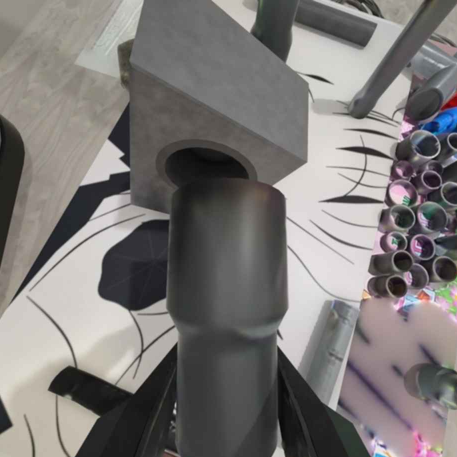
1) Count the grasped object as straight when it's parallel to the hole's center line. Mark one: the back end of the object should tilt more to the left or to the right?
left

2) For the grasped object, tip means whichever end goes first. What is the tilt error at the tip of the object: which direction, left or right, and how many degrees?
Left, 5°

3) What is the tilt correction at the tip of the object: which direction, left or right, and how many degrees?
Right, 5°

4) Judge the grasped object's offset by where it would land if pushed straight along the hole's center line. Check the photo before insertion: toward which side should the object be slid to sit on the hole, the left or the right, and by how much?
The left, 10.8 mm

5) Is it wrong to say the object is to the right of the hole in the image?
No

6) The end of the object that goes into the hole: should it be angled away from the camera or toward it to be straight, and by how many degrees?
Away from the camera, 3°

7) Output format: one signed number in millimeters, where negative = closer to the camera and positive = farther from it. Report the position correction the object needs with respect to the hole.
28.9

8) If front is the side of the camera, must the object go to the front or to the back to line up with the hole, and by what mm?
To the back, 28.9 mm.

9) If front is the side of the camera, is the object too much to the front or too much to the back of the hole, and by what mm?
Too much to the front, 28.9 mm.
